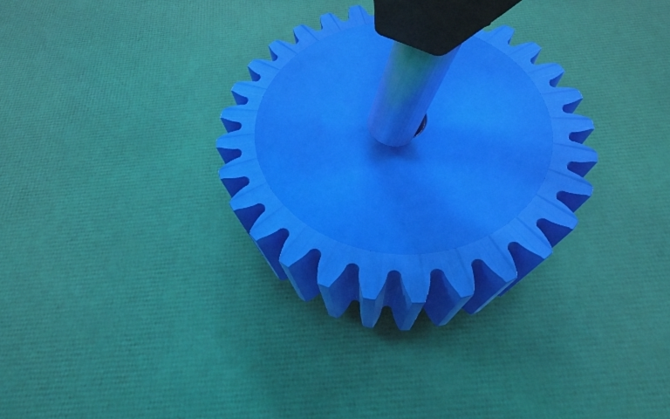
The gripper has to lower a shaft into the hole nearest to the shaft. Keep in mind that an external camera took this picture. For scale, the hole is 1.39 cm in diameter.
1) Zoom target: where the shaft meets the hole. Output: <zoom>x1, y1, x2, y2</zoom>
<zoom>280, 10, 490, 220</zoom>
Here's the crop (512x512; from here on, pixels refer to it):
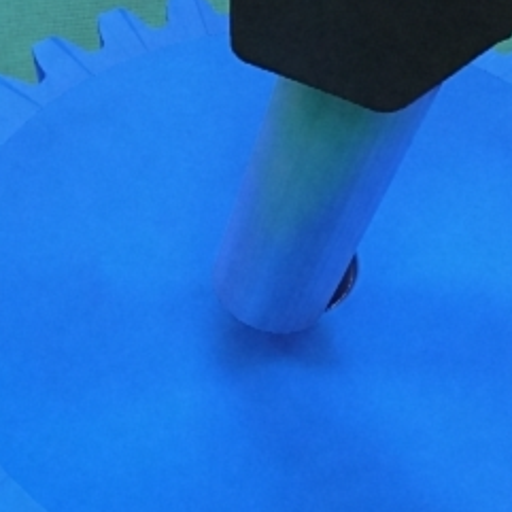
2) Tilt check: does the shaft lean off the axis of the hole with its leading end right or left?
Left
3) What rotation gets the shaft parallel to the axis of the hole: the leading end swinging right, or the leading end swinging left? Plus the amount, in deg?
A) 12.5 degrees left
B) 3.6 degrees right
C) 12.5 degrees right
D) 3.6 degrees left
C
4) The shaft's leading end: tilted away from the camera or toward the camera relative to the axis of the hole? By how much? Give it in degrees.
Toward, 3.5 degrees
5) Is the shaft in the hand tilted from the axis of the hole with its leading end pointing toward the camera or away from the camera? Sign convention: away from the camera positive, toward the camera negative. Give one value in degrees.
-3.5
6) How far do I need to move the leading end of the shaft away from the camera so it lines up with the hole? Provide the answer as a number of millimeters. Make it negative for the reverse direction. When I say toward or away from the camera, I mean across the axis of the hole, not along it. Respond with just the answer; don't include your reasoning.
7.0
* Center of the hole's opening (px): [288, 263]
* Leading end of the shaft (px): [269, 288]
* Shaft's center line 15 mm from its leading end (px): [317, 174]
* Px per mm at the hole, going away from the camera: 7.2
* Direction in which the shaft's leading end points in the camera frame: [-0.16, 0.48, 0.86]
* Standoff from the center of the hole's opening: 4.1 mm
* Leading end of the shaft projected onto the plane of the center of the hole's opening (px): [266, 313]
